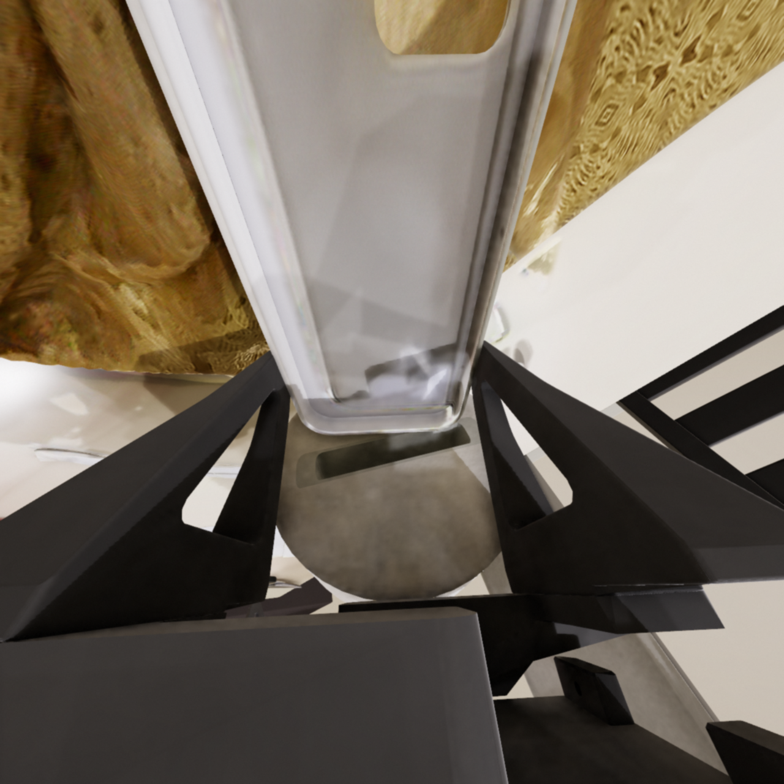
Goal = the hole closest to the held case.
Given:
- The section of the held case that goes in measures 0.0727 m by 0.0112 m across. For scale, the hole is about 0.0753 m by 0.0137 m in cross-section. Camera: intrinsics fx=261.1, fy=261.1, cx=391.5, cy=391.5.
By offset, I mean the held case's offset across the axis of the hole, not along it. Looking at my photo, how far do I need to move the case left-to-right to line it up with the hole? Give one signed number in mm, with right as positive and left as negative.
+5.4 mm

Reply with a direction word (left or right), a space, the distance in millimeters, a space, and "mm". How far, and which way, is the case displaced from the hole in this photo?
left 5.4 mm

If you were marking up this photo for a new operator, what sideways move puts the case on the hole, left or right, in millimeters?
Right, 5.4 mm

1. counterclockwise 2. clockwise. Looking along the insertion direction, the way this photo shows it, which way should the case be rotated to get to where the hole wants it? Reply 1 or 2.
1

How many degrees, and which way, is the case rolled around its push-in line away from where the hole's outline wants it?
13° clockwise.

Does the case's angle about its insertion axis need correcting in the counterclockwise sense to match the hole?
Yes.

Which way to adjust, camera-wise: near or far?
Near.

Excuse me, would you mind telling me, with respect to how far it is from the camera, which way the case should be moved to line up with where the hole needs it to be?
Nearer the camera

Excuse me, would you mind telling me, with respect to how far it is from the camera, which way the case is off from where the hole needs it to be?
Too far from the camera
